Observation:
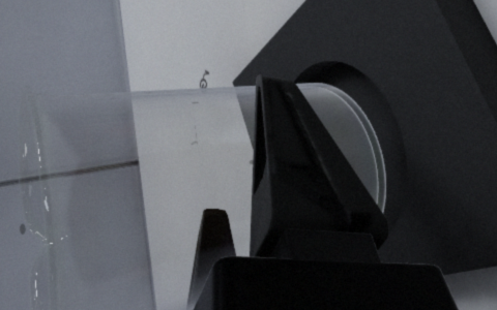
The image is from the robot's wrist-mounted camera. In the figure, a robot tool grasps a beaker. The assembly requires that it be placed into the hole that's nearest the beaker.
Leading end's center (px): x=326, y=167
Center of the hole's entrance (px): x=332, y=154
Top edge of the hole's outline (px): x=311, y=65
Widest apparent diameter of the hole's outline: 191 px
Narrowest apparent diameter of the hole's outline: 123 px
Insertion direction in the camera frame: [0.79, -0.07, 0.61]
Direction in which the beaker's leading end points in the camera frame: [0.80, -0.05, 0.59]
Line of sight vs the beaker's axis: 51.9°
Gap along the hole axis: 1 mm
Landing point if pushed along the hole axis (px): x=329, y=167
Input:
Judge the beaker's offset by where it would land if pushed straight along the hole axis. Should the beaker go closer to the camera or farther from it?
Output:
Closer
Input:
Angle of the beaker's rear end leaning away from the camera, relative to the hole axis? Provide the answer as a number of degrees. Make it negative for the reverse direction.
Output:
0.8
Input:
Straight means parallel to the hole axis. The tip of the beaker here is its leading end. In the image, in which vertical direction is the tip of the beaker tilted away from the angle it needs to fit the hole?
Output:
Down
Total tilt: 1.9°
